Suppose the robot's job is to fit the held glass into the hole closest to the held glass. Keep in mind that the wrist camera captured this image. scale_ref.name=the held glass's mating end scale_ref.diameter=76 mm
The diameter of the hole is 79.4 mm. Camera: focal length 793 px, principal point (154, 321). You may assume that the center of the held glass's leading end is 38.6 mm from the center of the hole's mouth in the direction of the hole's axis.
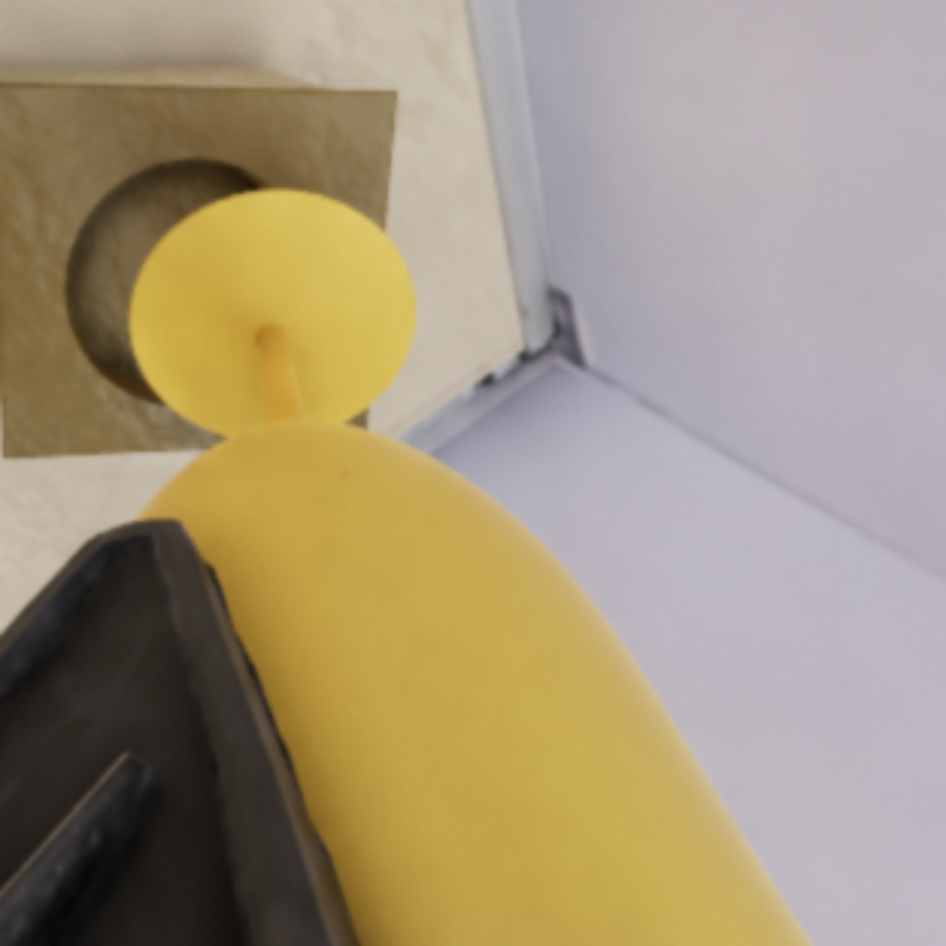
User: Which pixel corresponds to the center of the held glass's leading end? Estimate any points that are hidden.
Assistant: (269, 323)
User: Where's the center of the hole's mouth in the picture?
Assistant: (192, 287)
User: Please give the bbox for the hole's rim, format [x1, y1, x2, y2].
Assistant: [65, 158, 313, 407]
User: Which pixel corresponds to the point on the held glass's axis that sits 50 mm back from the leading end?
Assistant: (285, 434)
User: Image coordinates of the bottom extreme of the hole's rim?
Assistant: (190, 406)
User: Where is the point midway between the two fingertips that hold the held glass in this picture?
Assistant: (344, 760)
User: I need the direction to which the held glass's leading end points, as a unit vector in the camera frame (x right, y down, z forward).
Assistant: [0.06, -0.48, 0.88]
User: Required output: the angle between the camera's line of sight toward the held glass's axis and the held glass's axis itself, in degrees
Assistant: 29°
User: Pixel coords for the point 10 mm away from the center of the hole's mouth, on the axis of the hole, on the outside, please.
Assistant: (198, 294)
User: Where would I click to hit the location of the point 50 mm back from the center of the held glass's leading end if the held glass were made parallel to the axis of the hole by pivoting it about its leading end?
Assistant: (338, 383)
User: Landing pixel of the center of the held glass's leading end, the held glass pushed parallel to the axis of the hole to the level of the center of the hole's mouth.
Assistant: (234, 292)
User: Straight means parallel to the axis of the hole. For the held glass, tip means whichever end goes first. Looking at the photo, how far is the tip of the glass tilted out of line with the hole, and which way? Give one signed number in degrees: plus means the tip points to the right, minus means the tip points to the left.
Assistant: 12°
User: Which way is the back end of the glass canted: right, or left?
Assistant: It's canted left.
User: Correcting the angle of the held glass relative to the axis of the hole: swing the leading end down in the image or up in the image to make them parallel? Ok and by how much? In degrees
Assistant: Down, 14°
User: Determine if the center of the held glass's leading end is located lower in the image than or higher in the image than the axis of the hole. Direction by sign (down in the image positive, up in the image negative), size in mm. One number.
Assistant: 1.8
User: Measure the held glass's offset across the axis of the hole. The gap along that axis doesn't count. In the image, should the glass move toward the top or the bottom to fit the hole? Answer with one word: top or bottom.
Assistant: top
